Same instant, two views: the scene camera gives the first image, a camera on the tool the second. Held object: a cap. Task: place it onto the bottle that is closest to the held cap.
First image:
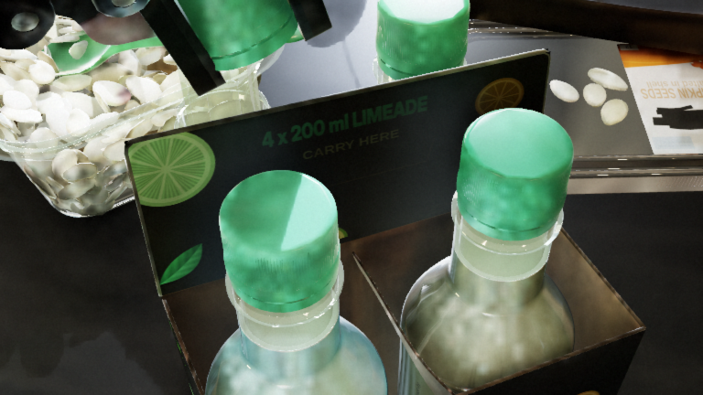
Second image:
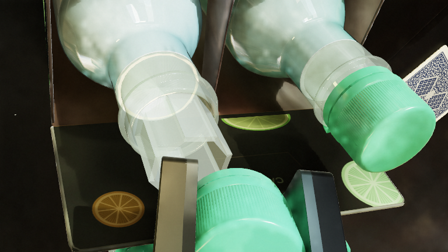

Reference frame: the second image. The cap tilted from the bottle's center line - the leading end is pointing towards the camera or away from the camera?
Away

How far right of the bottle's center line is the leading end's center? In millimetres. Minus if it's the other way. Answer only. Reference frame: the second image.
4.5

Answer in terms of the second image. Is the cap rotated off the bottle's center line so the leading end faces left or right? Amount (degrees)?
Right, 7°

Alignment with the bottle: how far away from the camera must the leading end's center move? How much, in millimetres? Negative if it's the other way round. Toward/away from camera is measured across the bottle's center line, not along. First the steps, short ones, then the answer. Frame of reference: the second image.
The second image: leading end at x=232, y=213, bottle at x=191, y=167
The first image: leading end at x=251, y=41, bottle at x=215, y=65
Let g be the gap along the axis, d the offset away from the second image's camera, and s the offset to the right in the second image
s ≈ 4.5 mm
In the second image it looks 13.6 mm out along the axis: 0.76 g + 0.65 d - 0.02 s = 13.6
In the first image it looks 4.4 mm out along the axis: 0.79 g - 0.5 d + 0.35 s = 4.4
Solving: g = 9.7 mm, d = 9.7 mm
Answer: -9.7

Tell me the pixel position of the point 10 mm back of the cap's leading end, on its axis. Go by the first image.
x=233, y=5

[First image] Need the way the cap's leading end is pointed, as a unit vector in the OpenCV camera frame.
[0.36, 0.75, 0.56]

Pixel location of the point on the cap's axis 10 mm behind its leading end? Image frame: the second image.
x=238, y=240

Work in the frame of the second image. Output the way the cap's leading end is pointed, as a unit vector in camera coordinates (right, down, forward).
[-0.11, -0.39, 0.91]

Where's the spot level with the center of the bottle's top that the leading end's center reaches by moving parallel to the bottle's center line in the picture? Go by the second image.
x=218, y=183

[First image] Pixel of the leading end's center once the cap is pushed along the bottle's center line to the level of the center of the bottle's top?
x=255, y=73

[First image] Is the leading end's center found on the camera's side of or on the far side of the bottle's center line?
Camera's side
